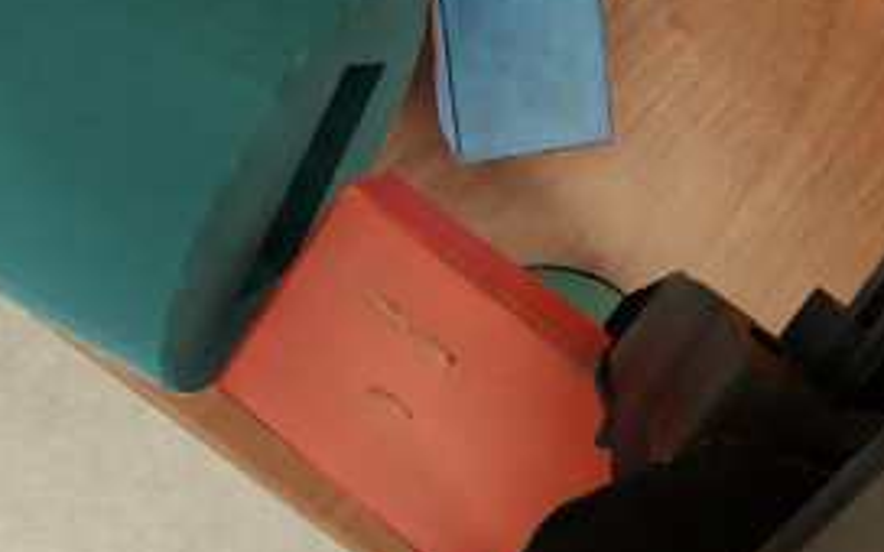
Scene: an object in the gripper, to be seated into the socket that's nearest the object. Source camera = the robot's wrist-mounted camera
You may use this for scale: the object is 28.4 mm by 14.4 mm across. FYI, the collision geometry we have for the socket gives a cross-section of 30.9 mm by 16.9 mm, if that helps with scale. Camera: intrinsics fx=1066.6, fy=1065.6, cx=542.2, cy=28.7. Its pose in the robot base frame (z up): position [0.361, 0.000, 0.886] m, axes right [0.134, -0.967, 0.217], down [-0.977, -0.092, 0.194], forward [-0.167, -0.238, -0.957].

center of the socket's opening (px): [315, 176]
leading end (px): [304, 272]
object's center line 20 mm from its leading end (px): [439, 378]
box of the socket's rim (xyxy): [233, 62, 387, 304]
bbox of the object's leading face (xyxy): [207, 167, 391, 387]
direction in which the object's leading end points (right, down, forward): [-0.81, -0.55, 0.20]
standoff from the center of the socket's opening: 5.4 mm
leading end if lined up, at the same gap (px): [353, 196]
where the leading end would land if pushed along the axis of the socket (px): [264, 250]
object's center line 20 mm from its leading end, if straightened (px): [455, 353]
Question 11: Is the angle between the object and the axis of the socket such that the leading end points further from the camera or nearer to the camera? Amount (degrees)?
further, 2°
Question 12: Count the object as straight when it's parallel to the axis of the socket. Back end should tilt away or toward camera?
away
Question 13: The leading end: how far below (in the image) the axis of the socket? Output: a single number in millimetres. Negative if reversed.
10.4
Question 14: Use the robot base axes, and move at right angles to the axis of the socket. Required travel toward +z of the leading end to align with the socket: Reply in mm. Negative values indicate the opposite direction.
-6.3
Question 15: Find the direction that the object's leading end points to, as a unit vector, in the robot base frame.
[0.40, 0.79, -0.47]
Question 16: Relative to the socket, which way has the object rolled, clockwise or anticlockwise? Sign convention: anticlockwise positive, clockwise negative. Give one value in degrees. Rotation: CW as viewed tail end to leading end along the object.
0
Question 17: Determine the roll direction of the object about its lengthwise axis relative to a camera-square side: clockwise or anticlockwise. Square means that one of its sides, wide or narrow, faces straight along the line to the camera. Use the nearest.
anticlockwise
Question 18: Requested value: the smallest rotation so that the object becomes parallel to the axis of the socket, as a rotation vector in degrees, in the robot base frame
[6, 1, 7]
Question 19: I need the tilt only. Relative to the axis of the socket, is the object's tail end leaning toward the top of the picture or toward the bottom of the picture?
down
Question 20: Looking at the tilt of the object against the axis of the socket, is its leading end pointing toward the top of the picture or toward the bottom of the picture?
up
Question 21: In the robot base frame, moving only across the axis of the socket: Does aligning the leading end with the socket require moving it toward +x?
yes
